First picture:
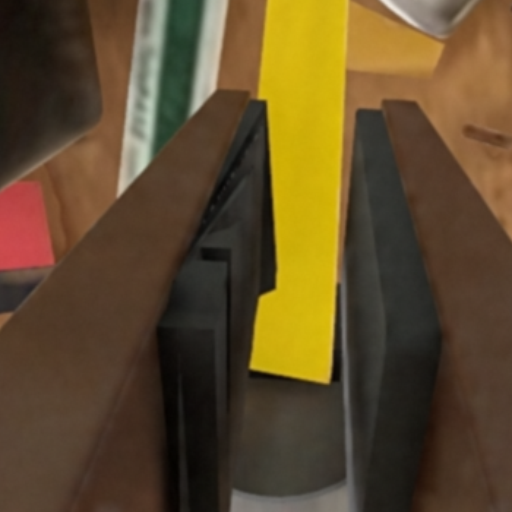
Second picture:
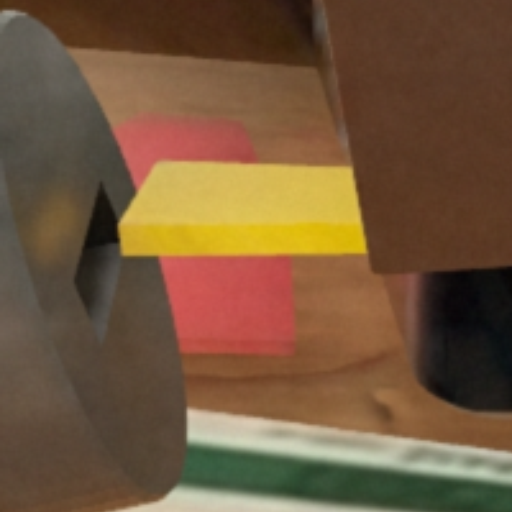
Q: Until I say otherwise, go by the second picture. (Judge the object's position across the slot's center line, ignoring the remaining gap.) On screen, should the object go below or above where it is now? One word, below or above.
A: below

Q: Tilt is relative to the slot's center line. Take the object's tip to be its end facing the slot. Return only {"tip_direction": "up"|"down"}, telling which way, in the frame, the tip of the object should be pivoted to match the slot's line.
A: {"tip_direction": "down"}

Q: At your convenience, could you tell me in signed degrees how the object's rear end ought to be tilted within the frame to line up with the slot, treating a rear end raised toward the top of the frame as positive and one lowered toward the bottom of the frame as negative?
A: +13°

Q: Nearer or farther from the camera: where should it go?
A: farther

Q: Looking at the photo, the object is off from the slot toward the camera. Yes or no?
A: Yes
